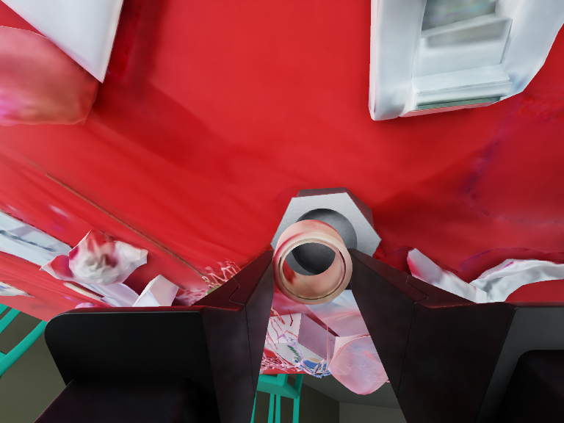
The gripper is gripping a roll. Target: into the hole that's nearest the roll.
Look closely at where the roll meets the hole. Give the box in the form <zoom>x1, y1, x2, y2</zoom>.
<zoom>250, 160, 400, 310</zoom>
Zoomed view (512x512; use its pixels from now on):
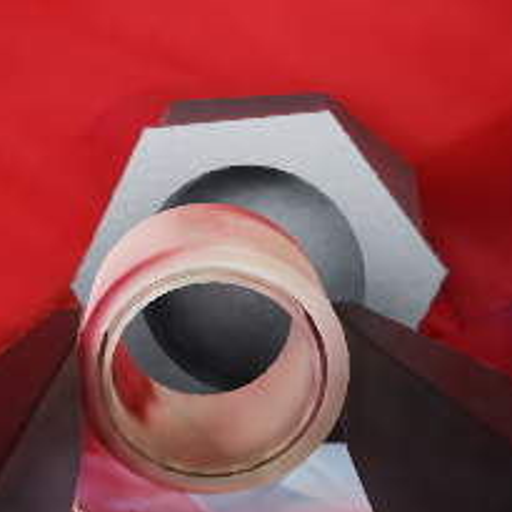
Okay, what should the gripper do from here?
Swing the roll's tail end 9° to the left and 16° toward the top of the picture, pivoting on its leading end. Shift the roll 6 mm to the right and 5 mm toward the top of the picture. Then guide it straight in.
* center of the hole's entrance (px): (247, 279)
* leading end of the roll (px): (204, 315)
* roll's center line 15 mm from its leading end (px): (210, 365)
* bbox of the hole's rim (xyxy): [136, 164, 366, 395]
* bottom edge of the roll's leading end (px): (203, 418)
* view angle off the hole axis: 8°
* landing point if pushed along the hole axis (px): (210, 306)
